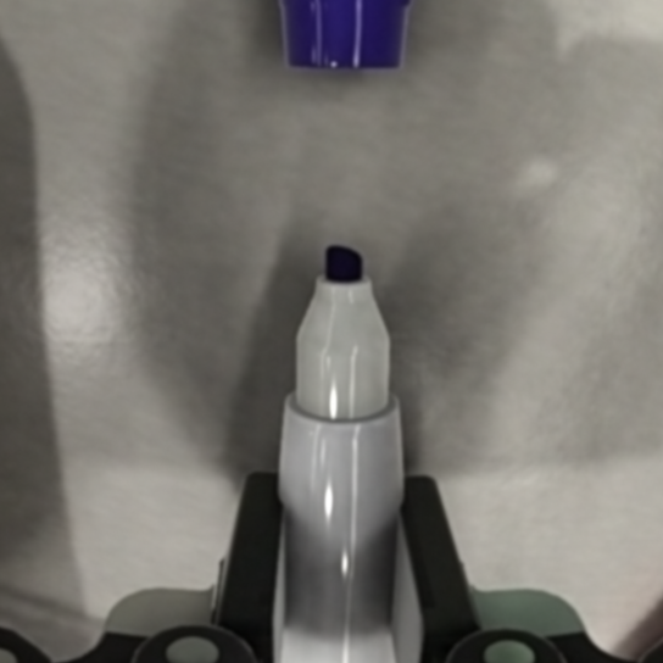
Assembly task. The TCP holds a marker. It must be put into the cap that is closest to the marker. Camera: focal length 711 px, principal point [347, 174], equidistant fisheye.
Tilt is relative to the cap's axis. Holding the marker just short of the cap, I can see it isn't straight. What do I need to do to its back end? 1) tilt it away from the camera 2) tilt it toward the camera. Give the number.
1
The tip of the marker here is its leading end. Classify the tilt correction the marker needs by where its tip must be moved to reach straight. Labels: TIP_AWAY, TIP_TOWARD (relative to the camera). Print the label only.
TIP_TOWARD
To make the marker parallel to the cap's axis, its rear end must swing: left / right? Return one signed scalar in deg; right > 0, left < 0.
0
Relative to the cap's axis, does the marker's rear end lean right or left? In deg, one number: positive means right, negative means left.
0
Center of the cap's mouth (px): [344, 67]
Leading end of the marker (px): [341, 243]
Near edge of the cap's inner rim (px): [344, 68]
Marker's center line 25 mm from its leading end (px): [338, 425]
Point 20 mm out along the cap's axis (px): [342, 223]
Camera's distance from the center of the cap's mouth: 9.0 cm
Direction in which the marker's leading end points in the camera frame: [0.01, -1.00, -0.09]
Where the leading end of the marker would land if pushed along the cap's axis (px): [342, 67]
